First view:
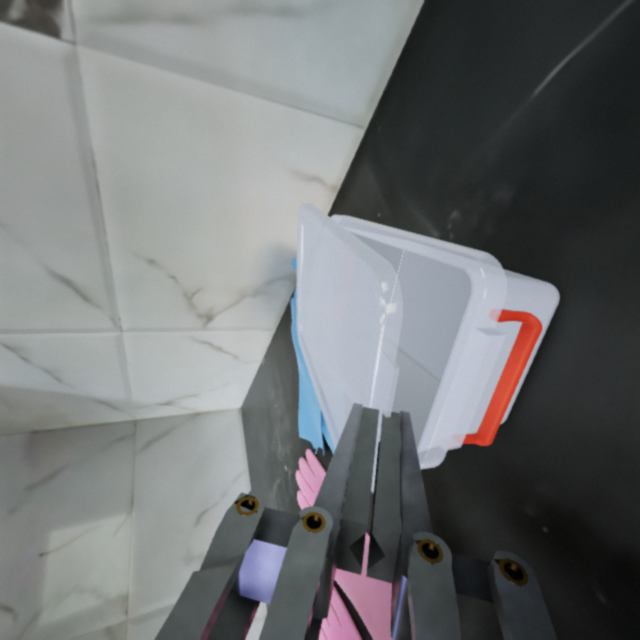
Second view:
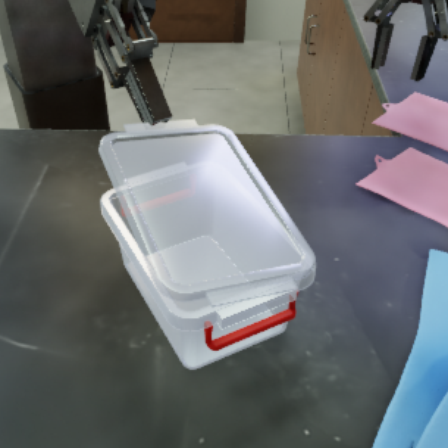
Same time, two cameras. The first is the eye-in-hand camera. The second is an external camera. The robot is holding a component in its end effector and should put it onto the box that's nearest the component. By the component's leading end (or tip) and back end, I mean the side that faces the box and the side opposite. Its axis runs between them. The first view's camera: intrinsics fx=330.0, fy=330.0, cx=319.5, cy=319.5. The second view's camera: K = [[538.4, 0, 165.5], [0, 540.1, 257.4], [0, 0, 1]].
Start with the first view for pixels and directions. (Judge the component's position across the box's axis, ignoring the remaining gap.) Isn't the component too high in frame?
No
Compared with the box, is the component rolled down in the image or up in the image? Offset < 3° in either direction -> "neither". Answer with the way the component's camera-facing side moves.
Down
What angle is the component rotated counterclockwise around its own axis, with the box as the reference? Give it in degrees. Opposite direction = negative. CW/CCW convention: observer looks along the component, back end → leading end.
-4
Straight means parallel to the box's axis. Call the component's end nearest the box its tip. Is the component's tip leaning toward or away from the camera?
It's leaning toward the camera.
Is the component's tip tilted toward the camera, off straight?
Yes.
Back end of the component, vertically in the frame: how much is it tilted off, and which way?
4°, down
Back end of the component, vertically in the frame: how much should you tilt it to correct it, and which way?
4°, up
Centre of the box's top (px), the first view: (361, 318)
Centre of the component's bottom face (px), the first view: (331, 321)
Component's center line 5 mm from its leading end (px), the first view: (324, 321)
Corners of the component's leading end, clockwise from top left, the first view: (306, 199), (410, 277), (369, 509), (304, 336)
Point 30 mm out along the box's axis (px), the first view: (327, 318)
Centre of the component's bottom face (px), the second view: (200, 202)
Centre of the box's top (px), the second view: (199, 227)
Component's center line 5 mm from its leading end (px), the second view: (201, 198)
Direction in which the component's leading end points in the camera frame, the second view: [-0.17, 0.65, 0.74]
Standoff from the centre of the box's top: 26.9 mm
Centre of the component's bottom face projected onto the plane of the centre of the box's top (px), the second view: (200, 225)
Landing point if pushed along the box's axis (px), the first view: (361, 321)
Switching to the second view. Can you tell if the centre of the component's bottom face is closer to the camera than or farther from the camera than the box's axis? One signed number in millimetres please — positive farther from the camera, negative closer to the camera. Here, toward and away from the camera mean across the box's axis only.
2.4
